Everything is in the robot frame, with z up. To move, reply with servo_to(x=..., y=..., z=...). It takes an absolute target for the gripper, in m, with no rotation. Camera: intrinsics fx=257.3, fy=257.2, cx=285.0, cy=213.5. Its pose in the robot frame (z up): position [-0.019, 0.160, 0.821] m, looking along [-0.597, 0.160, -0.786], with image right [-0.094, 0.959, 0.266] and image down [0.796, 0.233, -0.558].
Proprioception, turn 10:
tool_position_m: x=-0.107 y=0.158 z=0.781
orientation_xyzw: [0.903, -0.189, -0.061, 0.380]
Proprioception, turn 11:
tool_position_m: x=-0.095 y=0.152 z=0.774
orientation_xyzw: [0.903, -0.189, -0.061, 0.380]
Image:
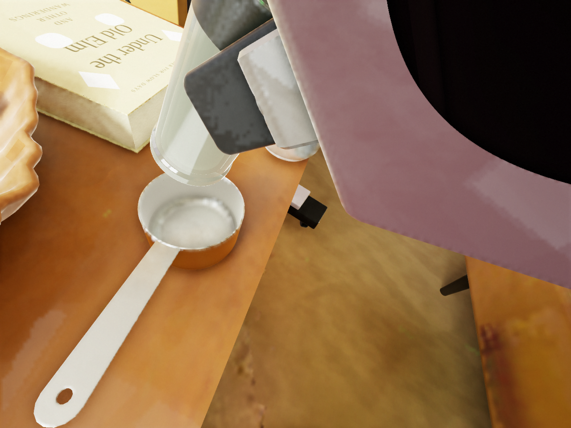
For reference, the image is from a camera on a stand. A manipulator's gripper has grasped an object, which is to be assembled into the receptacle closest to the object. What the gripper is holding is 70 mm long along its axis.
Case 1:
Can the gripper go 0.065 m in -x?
servo_to(x=-0.160, y=0.152, z=0.774)
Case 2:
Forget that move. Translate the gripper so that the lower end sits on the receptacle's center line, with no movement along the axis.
servo_to(x=-0.095, y=0.152, z=0.774)
